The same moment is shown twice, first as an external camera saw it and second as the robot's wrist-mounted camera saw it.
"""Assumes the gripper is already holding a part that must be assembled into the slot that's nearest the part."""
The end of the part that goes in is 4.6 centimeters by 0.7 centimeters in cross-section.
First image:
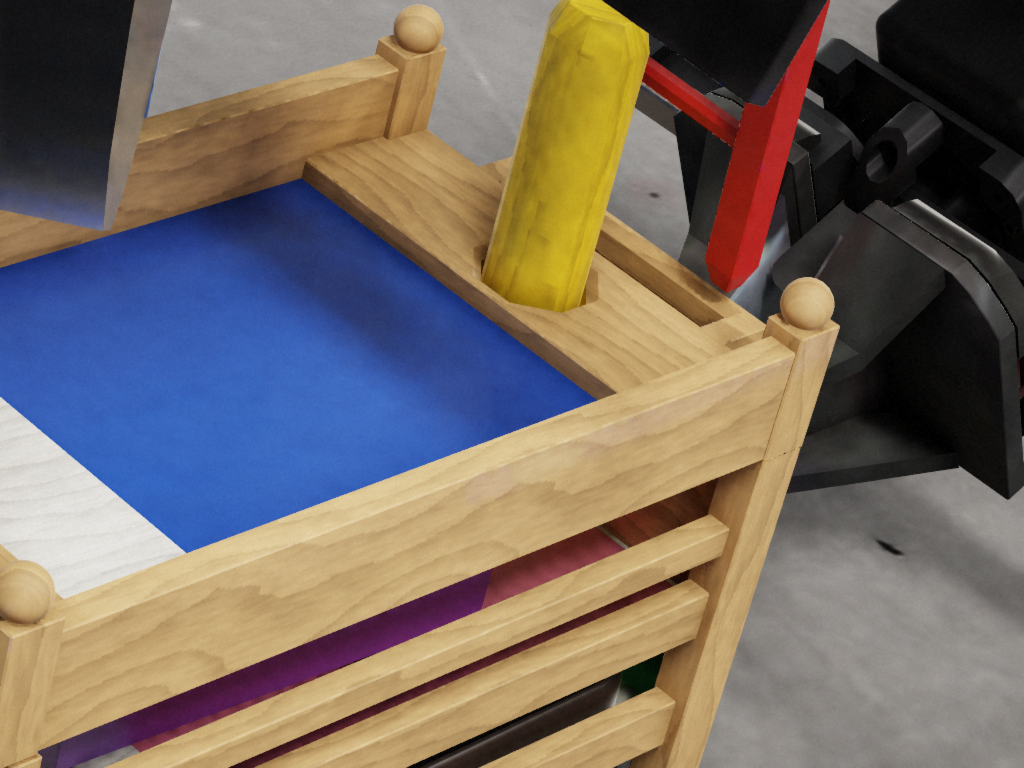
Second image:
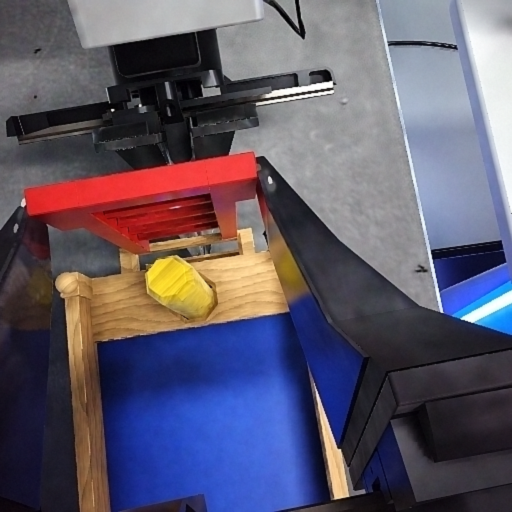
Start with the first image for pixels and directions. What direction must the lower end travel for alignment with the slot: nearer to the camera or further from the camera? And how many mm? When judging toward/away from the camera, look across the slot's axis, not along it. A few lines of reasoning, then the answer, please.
The first image: lower end at (646, 225), slot at (617, 246)
The second image: lower end at (186, 239), slot at (186, 252)
Let g be the gap along the axis, d the offset away from the first image's camera, and s the offset to the right in the first image
s ≈ 3.8 mm
In the first image it looks 4.9 mm out along the axis: 0.87 g + 0.5 d = 4.9
In the second image it looks 4.7 mm out along the axis: 0.28 g + 0.95 d + 0.11 s = 4.7
Solving: g = 3.7 mm, d = 3.4 mm
So: nearer, 3.4 mm

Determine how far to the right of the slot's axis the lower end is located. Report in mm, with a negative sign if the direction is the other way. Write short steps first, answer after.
Lower end at (646, 225), slot at (617, 246)
Gap along the axis ≈ 3.7 mm
Pushed straight in, it lands at (641, 242)
Its miss has a component of 21.8 px to the right
Scale that way ≈ 5.66 px/mm
Offset = 21.8 / 5.66 = 3.9 mm
So: 3.9

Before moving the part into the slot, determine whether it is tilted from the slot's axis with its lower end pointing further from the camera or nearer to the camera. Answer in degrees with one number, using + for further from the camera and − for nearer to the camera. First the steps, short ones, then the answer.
Lower end at (646, 225)
30 mm back along its center line: (680, 88)
If it were straight, that would be at (688, 79)
The difference has a component of 9.7 px nearer to the camera
At about 2.69 px/mm, that's 9.7 / 2.69 = 3.6 mm
Its top leans asin(3.6 / 30) = 7° that way, so its lower end points further from the camera
So: 7

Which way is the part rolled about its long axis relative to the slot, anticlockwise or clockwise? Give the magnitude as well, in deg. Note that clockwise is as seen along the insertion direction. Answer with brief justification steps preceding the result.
Across its lower end, its midline runs from (560, 160) to (735, 292)
Matched to the slot, that would run from (561, 159) to (733, 292)
So it's rolled about 1° anticlockwise
So: anticlockwise, 1 deg

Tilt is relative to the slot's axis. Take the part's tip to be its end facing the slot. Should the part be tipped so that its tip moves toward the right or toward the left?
Its tip should move toward the left.

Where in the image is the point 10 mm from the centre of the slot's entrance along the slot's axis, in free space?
(631, 198)

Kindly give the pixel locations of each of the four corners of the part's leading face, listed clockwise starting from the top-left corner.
(550, 164), (569, 156), (744, 287), (726, 296)

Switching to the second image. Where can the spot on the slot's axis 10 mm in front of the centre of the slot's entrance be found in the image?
(182, 247)

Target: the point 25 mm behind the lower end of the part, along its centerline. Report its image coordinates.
(179, 231)

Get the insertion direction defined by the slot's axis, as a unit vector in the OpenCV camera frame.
[0.03, 0.21, 0.98]

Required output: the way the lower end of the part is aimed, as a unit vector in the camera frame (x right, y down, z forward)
[-0.03, 0.11, 0.99]

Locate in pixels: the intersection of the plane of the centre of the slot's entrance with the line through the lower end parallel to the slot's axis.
(187, 241)

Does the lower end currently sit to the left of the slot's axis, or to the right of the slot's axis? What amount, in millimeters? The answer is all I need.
right, 0.4 mm
